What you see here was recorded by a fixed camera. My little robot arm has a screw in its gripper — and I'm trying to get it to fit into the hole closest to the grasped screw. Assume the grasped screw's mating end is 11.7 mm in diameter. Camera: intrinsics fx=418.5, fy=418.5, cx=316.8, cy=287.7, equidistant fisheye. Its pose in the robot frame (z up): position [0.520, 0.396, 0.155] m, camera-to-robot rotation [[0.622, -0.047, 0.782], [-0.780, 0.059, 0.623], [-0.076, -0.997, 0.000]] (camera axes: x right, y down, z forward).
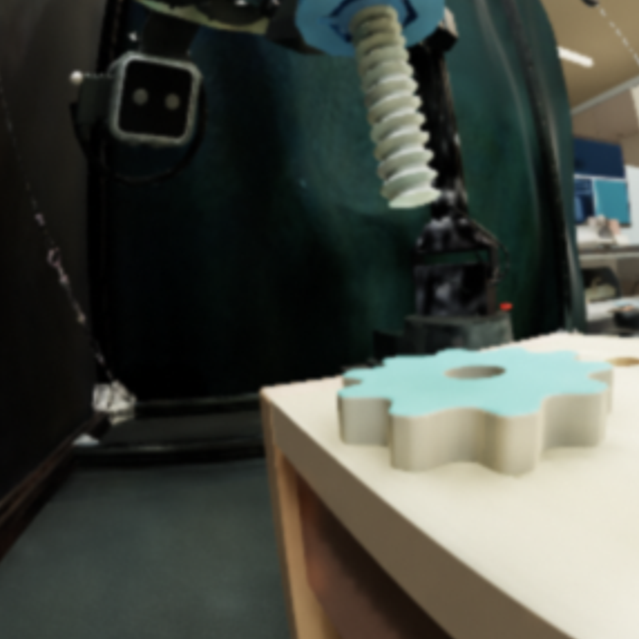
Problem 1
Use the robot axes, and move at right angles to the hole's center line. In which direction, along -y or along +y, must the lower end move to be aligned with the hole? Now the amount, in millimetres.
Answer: -y, 9.3 mm
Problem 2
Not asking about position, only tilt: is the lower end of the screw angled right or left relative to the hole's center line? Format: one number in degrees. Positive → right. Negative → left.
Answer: 4
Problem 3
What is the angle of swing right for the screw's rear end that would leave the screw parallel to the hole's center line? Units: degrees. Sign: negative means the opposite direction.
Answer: 4
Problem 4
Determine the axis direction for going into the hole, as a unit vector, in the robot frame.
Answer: [0.00, 0.00, -1.00]
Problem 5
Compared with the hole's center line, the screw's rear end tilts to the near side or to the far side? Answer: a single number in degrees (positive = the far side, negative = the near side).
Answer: 2
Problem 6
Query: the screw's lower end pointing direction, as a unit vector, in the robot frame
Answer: [-0.01, -0.08, -1.00]
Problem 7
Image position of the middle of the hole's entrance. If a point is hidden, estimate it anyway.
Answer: (474, 371)
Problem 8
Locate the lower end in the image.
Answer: (415, 202)
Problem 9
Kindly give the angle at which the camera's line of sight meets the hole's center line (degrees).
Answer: 77°
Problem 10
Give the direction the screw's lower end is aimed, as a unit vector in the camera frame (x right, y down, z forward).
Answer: [0.13, 0.99, -0.05]
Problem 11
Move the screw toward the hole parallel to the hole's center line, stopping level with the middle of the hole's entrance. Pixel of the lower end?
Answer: (427, 371)
